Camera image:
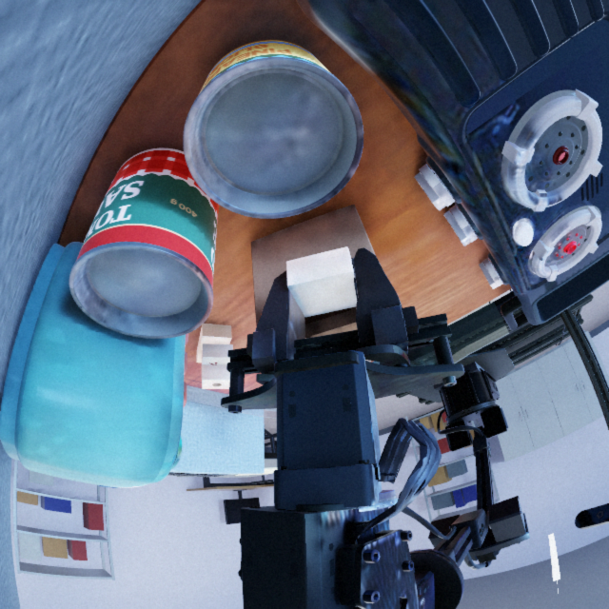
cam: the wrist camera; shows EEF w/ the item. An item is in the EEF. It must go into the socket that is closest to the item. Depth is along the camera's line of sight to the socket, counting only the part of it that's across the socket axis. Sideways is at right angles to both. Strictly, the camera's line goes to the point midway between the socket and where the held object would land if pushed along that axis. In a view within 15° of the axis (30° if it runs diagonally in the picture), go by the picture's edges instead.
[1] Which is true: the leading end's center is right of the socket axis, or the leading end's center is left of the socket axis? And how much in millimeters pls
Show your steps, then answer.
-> Leading end at [331, 299], socket at [320, 306]
Gap along the axis ≈ 2.1 mm
Pushed straight in, it lands at [332, 301]
Its miss has a component of 12.9 px right
Scale that way ≈ 1.85 px/mm
Offset = 12.9 / 1.85 = 7.0 mm
Answer: Right, 7.0 mm
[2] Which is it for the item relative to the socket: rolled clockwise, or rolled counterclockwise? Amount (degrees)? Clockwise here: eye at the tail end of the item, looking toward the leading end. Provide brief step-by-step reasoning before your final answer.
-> Across its leading end, its midline runs from [303, 305] to [359, 293]
Matched to the socket, that would run from [304, 307] to [359, 291]
So it's rolled about 5° clockwise
Answer: Clockwise, 5 deg
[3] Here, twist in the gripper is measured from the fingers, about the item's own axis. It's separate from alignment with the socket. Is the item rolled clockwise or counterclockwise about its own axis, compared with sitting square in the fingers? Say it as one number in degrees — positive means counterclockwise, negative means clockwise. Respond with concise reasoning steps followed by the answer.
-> Across its leading end, its midline runs from [303, 305] to [359, 293]
Square in the fingers, that would run from [303, 304] to [359, 294]
So it's rolled about 2° counterclockwise
Answer: 2
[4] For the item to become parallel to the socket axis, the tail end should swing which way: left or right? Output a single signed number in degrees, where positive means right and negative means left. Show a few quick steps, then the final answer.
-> Leading end at [331, 299]
20 mm back along its center line: [322, 277]
If it were straight, that would be at [320, 278]
The difference has a component of 2.4 px right
At about 2.08 px/mm, that's 2.4 / 2.08 = 1.2 mm
Its tail end leans asin(1.2 / 20) = 3° that way, so its leading end points left
Answer: -3
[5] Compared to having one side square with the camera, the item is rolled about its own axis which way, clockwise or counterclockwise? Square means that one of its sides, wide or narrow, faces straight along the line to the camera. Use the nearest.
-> Clockwise
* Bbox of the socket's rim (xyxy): [291, 285, 351, 327]
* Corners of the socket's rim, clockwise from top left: [291, 302], [344, 285], [351, 309], [295, 327]
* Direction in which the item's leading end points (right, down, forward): [0.28, 0.52, 0.81]
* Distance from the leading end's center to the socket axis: 7.1 mm
